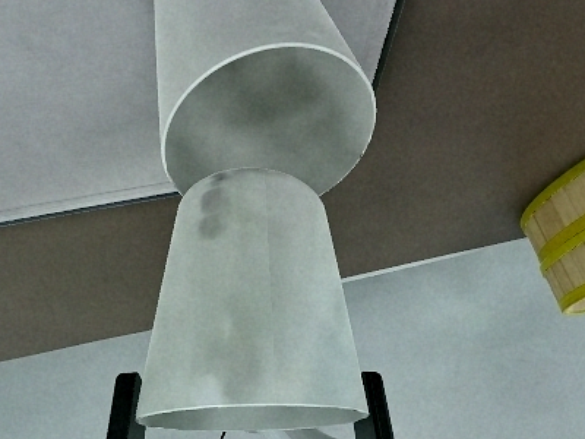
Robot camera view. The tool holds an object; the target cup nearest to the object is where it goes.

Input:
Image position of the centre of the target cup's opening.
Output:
(271, 150)
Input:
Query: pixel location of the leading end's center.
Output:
(252, 211)
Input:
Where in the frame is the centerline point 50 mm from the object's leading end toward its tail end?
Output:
(253, 330)
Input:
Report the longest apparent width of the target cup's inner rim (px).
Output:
215 px
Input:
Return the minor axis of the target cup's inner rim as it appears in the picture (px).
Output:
155 px
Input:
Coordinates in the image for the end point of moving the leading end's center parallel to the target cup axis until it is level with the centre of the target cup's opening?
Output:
(248, 195)
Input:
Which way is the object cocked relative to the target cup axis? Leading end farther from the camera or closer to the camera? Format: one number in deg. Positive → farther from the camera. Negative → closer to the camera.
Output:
+3
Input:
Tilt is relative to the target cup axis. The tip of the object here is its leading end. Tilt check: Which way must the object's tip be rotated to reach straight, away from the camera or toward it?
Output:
The tip must be rotated 3° toward the camera.
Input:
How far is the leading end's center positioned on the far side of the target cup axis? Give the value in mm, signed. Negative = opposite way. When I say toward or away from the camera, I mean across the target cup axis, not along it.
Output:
+20.3
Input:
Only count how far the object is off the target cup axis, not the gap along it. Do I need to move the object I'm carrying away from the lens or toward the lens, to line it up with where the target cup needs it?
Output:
I need to move it toward the lens.
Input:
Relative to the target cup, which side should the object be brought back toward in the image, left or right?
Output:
Right
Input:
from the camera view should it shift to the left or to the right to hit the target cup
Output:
to the right
